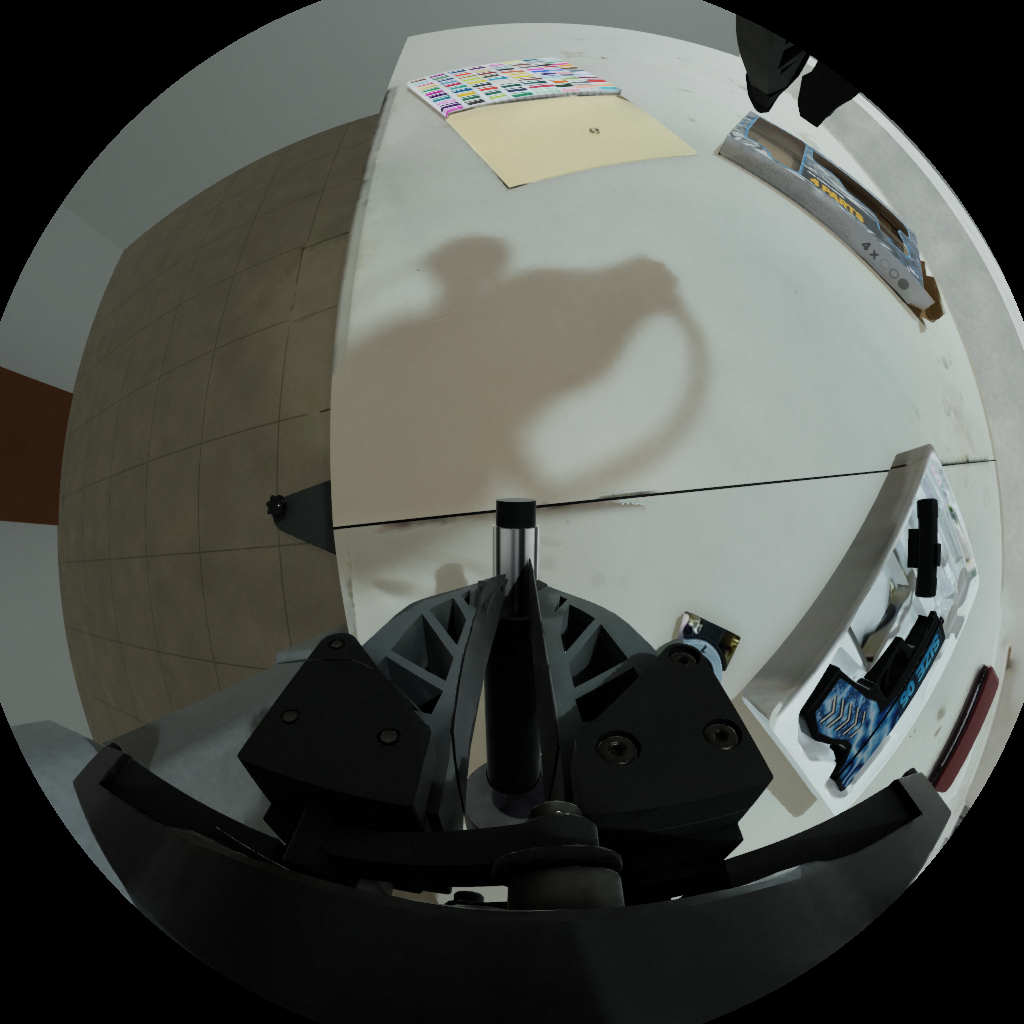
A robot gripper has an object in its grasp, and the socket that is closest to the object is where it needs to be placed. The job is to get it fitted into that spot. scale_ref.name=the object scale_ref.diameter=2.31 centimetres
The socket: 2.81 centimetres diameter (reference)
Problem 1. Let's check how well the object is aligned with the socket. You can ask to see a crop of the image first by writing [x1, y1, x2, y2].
[320, 580, 590, 850]
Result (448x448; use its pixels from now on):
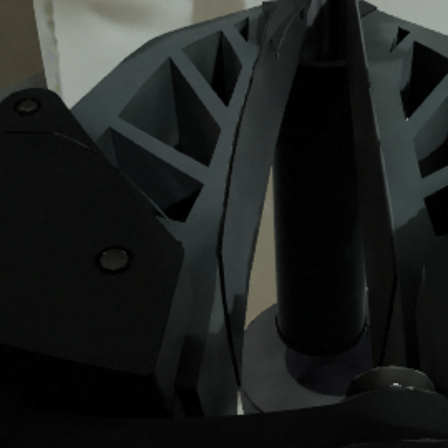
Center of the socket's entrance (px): (338, 355)
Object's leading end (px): (320, 325)
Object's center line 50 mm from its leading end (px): (322, 175)
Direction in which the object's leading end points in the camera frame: [-0.01, 0.99, 0.13]
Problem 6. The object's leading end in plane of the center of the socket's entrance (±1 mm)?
No
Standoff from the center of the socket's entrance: 10.2 mm
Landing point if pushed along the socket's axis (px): (321, 348)
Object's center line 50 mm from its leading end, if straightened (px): (316, 180)
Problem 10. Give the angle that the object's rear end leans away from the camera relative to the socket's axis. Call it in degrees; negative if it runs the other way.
2.4
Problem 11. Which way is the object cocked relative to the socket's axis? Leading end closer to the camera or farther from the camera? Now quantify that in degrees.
Closer, 2.4°
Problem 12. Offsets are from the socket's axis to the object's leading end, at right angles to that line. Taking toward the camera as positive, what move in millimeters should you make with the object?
2.7 mm
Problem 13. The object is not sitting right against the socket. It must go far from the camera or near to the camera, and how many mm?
Near to the camera, by 2.7 mm.
